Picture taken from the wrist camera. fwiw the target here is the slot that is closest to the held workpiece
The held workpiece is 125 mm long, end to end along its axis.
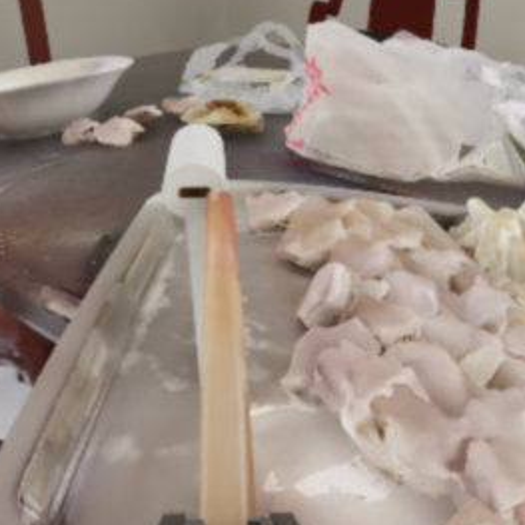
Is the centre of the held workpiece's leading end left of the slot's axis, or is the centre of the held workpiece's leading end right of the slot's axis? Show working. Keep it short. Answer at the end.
Leading end at (218, 193), slot at (194, 192)
Gap along the axis ≈ 1.8 mm
Pushed straight in, it lands at (218, 191)
Its miss has a component of 24.4 px right
Scale that way ≈ 3.91 px/mm
Offset = 24.4 / 3.91 = 6.2 mm
So: Right
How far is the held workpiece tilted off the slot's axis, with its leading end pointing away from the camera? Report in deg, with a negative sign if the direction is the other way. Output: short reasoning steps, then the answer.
Leading end at (218, 193)
50 mm back along its center line: (223, 320)
If it were straight, that would be at (222, 279)
The difference has a component of 43.3 px farther from the camera
At about 4.34 px/mm, that's 43.3 / 4.34 = 10.0 mm
Its rear end leans asin(10.0 / 50) = 12° that way, so its leading end points closer to the camera
So: -12
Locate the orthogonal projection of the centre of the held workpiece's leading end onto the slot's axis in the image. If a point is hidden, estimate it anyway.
(194, 194)
